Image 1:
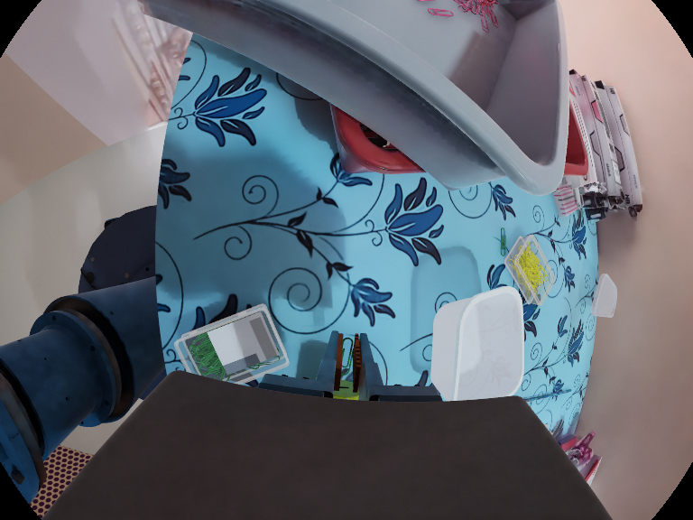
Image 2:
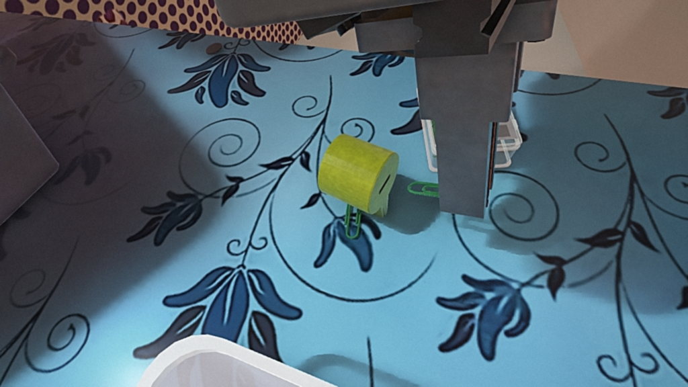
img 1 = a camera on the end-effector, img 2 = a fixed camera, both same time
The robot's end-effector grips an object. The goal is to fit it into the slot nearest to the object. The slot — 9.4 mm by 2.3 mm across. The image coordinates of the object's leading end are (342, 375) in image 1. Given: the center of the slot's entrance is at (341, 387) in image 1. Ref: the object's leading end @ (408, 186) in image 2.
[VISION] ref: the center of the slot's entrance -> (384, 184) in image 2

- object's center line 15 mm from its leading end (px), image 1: (346, 357)
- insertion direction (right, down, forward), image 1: [-0.16, 0.98, -0.06]
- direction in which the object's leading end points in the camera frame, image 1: [-0.16, 0.95, 0.26]
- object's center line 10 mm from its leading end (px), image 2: (430, 189)
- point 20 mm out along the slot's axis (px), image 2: (427, 201)
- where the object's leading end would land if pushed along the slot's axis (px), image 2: (386, 177)
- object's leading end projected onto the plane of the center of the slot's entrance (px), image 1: (339, 389)
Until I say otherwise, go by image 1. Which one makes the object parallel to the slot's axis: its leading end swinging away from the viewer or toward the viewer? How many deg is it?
18 degrees toward
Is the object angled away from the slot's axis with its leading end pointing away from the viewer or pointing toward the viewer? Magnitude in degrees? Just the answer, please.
18 degrees away
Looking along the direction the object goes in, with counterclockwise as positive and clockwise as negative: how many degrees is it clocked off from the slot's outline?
-17°
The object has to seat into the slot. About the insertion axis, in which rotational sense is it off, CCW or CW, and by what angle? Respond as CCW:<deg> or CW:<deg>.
CW:17
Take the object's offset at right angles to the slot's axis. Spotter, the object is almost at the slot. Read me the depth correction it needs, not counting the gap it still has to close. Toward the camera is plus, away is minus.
-3.1 mm
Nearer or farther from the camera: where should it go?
farther
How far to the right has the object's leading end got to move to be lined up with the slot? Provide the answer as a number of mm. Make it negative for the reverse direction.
0.8
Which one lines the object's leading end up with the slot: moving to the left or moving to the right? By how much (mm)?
0.8 mm right
